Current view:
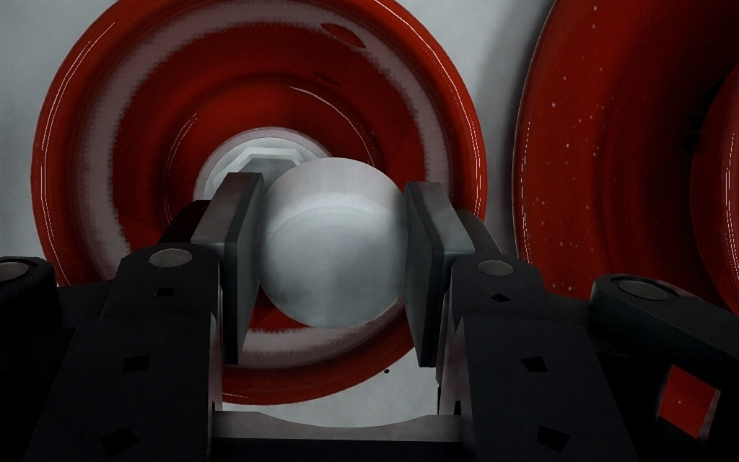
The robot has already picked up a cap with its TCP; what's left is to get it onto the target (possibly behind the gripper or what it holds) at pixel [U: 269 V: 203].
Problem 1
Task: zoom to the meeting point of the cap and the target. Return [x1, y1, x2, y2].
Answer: [100, 80, 460, 440]
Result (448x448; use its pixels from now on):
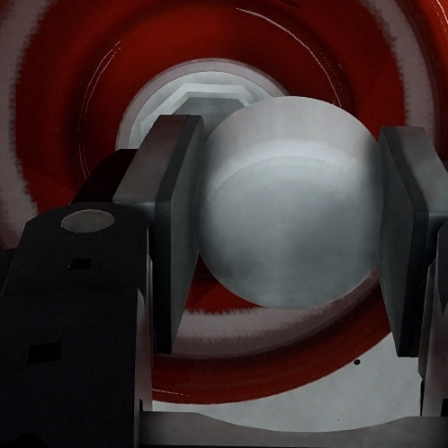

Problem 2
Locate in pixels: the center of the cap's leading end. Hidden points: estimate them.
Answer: (291, 186)

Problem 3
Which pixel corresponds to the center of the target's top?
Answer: (210, 153)

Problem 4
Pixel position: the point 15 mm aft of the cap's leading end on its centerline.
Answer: (291, 233)

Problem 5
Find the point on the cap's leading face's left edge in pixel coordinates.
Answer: (194, 183)

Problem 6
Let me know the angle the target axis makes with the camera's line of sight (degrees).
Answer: 1 deg

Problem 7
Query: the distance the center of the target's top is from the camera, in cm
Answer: 13.5 cm

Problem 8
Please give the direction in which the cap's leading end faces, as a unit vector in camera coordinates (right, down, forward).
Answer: [-0.05, -0.47, 0.88]

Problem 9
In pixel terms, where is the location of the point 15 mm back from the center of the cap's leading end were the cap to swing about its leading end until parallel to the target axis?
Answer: (301, 190)

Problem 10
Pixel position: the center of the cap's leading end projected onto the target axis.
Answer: (210, 153)

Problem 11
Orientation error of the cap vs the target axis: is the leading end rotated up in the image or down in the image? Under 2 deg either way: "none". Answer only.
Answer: Up

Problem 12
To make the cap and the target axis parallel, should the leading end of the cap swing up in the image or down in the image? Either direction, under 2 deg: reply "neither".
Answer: Down

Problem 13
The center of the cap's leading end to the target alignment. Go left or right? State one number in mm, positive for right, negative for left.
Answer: -13

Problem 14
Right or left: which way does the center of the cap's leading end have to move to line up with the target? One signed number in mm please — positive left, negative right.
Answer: 13

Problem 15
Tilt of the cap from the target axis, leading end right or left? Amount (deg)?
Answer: Right, 5 deg

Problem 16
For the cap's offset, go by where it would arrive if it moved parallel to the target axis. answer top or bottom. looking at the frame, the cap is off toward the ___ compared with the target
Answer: bottom

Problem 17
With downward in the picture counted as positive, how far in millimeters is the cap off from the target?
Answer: +6 mm
